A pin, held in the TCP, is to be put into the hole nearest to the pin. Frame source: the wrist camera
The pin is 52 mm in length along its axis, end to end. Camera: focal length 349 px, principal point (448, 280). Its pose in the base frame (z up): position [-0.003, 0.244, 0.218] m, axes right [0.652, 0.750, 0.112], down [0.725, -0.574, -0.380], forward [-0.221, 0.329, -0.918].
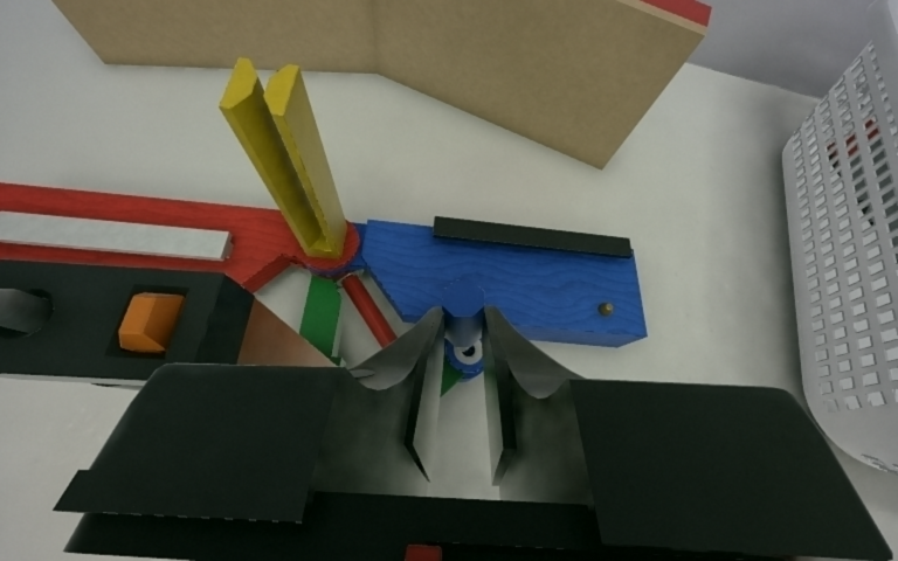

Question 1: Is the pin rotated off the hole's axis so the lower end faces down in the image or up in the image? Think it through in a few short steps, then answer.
Lower end at (463, 349)
50 mm back along its center line: (463, 301)
If it were straight, that would be at (483, 322)
The difference has a component of 22.0 px up in the image
At about 2.53 px/mm, that's 22.0 / 2.53 = 8.7 mm
Its top leans asin(8.7 / 50) = 10° that way, so its lower end points down in the image
So: down

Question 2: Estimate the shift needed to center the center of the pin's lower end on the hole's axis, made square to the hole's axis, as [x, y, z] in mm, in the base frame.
[1.3, 5.1, 0.0]

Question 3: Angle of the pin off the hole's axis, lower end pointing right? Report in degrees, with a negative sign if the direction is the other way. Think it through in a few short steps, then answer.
Lower end at (463, 349)
50 mm back along its center line: (463, 301)
If it were straight, that would be at (483, 322)
The difference has a component of 18.7 px left
At about 2.61 px/mm, that's 18.7 / 2.61 = 7.2 mm
Its top leans asin(7.2 / 50) = 8° that way, so its lower end points right
So: 8

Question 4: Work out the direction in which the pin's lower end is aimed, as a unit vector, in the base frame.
[0.23, -0.01, -0.97]

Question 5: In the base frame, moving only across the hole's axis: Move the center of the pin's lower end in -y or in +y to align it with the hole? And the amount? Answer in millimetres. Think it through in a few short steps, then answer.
Move right ≈ 4.7 mm, along [0.66, 0.75, 0.00]
Move down in the image ≈ -2.4 mm, along [0.75, -0.66, 0.00]
y: 4.7 × 0.75 + -2.4 × -0.66 = 5.1 mm
So: 5.1 mm +y

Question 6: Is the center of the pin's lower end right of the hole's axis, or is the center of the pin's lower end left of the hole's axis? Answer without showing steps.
left

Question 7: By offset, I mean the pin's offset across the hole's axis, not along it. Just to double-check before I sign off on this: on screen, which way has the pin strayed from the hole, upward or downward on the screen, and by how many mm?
Downward, 2.4 mm

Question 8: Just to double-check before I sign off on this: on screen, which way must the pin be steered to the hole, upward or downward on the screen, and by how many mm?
Upward, 2.4 mm
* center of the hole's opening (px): (468, 349)
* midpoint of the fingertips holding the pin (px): (463, 297)
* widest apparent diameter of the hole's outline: 16 px
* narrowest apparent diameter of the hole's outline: 15 px
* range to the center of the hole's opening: 19.2 cm
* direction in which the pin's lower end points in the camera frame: [0.03, 0.54, 0.84]
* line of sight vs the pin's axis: 21°
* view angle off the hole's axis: 15°

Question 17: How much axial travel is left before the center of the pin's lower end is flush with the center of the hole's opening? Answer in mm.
Hard to tell when looking along the axis: roughly 0 to 15 mm. A look from the side would help.
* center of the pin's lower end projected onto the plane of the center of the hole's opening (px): (459, 353)
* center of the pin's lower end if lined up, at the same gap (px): (472, 344)
